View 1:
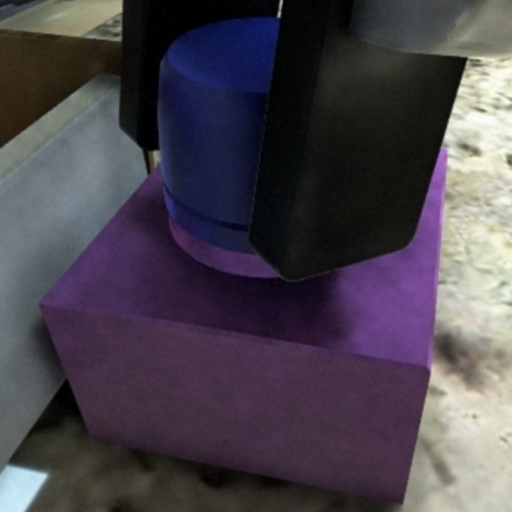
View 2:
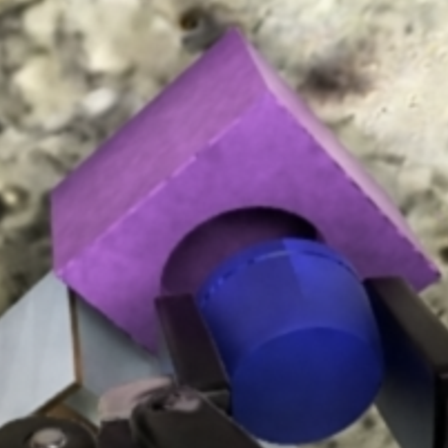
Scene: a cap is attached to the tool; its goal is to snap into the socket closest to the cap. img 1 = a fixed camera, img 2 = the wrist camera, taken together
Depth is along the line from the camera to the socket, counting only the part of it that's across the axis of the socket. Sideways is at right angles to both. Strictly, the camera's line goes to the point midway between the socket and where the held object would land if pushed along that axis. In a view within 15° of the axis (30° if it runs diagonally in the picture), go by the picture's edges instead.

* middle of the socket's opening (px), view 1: [274, 207]
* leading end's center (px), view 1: [277, 190]
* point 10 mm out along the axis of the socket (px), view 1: [272, 154]
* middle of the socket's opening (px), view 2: [246, 282]
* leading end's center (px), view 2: [275, 309]
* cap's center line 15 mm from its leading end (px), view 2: [295, 362]
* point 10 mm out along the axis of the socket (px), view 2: [257, 314]
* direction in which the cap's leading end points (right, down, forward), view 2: [-0.08, -0.53, 0.84]
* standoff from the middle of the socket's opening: 6.5 mm
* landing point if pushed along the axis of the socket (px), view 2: [267, 289]
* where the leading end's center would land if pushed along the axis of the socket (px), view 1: [278, 224]

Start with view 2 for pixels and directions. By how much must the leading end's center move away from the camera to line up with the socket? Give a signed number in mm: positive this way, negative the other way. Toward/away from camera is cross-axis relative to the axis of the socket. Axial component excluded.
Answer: -3.0

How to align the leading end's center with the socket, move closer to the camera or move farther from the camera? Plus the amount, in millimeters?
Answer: 3.0 mm closer

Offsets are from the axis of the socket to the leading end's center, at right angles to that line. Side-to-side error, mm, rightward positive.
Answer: 3.2 mm

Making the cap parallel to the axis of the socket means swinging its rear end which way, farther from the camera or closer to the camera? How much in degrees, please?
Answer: 0 degrees
